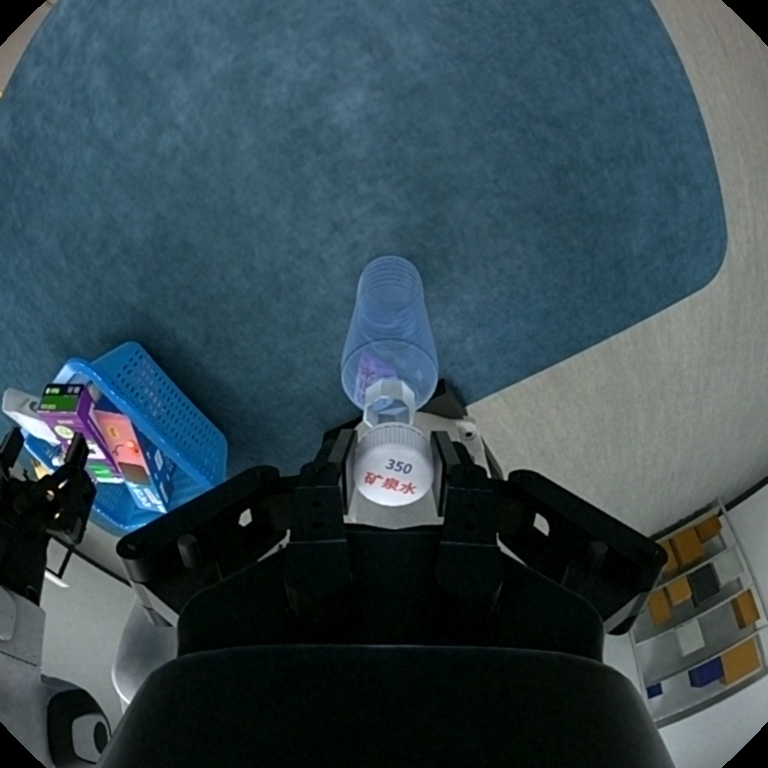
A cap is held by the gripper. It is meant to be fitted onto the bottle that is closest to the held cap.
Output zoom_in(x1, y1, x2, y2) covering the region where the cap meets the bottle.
zoom_in(270, 340, 460, 530)
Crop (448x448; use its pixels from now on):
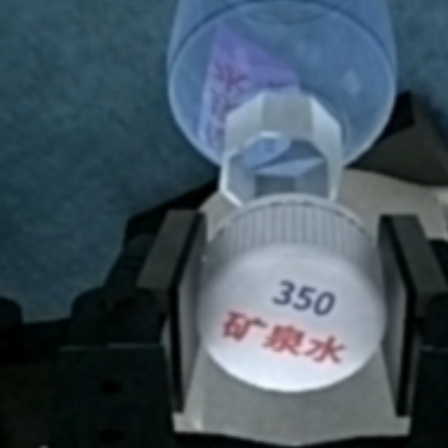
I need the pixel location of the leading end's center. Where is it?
[291, 268]
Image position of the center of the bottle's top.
[280, 178]
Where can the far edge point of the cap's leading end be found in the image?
[290, 335]
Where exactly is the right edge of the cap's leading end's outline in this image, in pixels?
[380, 268]
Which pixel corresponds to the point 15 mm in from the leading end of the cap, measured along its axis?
[291, 319]
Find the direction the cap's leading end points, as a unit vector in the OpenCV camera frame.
[0.03, -0.42, 0.91]
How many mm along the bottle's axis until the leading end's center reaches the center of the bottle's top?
29.8 mm
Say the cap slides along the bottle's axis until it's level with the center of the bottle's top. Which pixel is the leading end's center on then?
[291, 160]
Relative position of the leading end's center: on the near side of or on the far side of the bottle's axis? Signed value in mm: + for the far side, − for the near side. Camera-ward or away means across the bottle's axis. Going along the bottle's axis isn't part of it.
-5.2
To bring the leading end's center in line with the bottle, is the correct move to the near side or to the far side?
far side
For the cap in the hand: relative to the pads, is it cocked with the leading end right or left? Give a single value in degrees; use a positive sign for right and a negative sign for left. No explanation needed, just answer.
0
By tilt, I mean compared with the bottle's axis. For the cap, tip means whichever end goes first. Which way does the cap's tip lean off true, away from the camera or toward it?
Away
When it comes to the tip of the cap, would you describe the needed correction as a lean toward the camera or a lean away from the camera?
Toward
